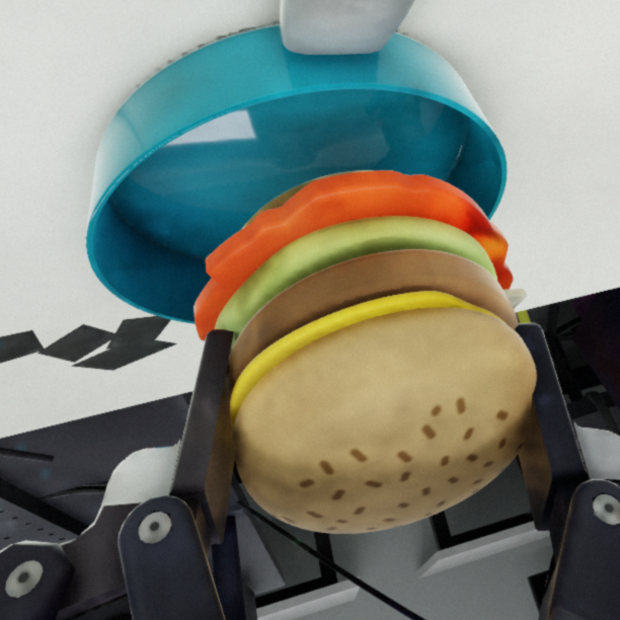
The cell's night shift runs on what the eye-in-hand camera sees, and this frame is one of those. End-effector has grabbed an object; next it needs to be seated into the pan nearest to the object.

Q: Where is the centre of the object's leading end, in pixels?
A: (341, 250)
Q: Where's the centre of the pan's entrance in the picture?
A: (313, 230)
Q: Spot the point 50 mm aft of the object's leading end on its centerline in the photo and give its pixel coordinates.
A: (389, 423)
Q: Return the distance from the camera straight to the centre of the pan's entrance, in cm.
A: 18.1 cm
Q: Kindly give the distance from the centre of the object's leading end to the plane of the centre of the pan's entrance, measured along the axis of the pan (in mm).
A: 8.8 mm
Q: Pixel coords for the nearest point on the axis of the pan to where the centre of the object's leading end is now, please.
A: (319, 258)
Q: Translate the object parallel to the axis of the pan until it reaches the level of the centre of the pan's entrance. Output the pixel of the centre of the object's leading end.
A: (334, 222)
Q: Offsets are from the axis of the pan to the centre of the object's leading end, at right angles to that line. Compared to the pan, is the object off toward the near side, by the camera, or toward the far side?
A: Toward the near side, 1.4 mm.
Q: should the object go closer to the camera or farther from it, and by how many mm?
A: farther from the camera, 1.4 mm
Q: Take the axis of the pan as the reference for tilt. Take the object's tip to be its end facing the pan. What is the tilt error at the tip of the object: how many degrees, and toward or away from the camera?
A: 12° away from the camera
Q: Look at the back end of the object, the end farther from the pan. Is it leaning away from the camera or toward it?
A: Toward it
